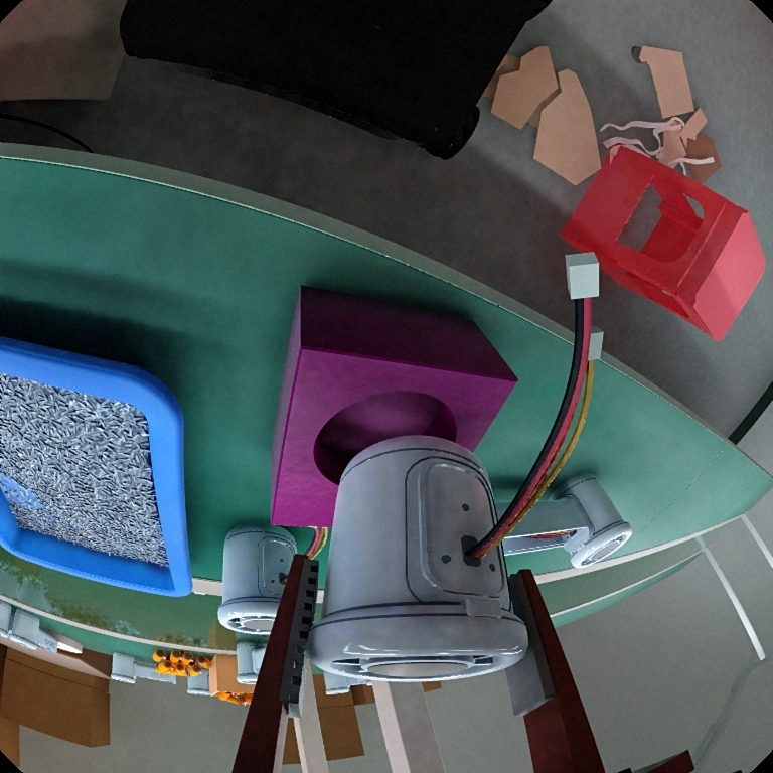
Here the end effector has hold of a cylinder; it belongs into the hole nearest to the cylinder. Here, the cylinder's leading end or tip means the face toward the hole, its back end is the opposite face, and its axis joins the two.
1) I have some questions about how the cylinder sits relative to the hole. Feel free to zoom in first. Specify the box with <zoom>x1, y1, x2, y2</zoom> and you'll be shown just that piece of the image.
<zoom>200, 310, 610, 720</zoom>
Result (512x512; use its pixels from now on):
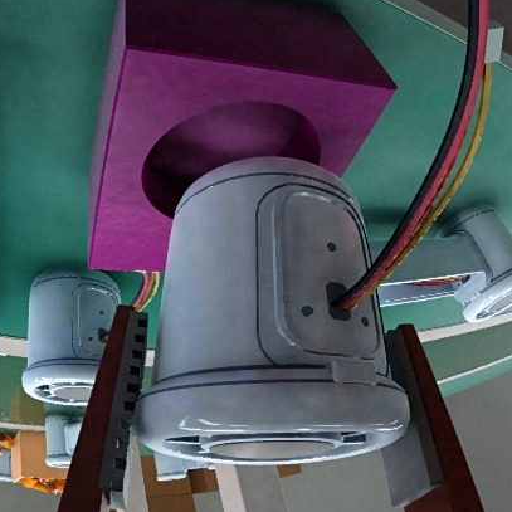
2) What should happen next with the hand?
Tilt the cylinder's back end 12 degrees right and 5 degrees away from the camera, pivoting on its leading end. Move the cylinder 5.7 mm left and 6.4 mm towards the camera. Then guide it straight in.
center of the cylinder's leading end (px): (267, 214)
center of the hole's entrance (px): (233, 172)
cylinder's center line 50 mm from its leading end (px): (271, 391)
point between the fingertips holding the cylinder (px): (266, 347)
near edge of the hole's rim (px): (212, 106)
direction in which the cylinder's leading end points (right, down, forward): [0.03, -0.60, 0.80]
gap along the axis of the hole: 12.6 mm
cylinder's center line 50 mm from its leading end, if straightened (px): (321, 386)
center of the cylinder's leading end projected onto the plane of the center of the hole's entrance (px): (256, 180)
